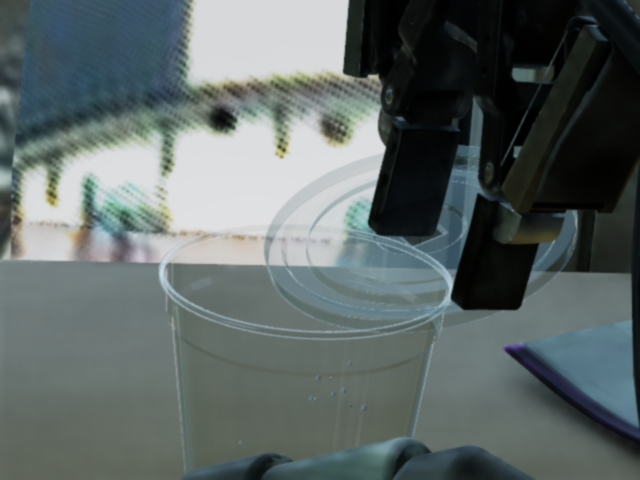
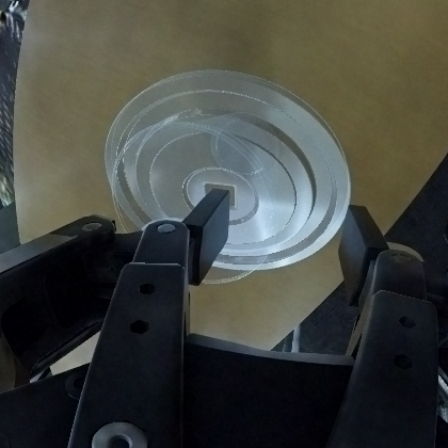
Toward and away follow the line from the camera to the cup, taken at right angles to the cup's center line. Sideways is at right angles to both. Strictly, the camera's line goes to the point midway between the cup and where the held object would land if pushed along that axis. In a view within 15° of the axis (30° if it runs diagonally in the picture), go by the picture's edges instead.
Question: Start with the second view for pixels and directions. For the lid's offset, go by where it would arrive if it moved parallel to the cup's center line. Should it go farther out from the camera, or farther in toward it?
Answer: Farther out from the camera, 36.2 mm.
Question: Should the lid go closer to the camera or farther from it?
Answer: Farther
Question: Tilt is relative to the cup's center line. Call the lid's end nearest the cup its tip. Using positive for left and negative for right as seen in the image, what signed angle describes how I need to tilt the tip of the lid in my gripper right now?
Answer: -14°
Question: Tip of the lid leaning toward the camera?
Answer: Yes
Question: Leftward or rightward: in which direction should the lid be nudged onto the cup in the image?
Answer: Leftward
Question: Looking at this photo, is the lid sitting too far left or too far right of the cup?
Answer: It's sitting too far right.
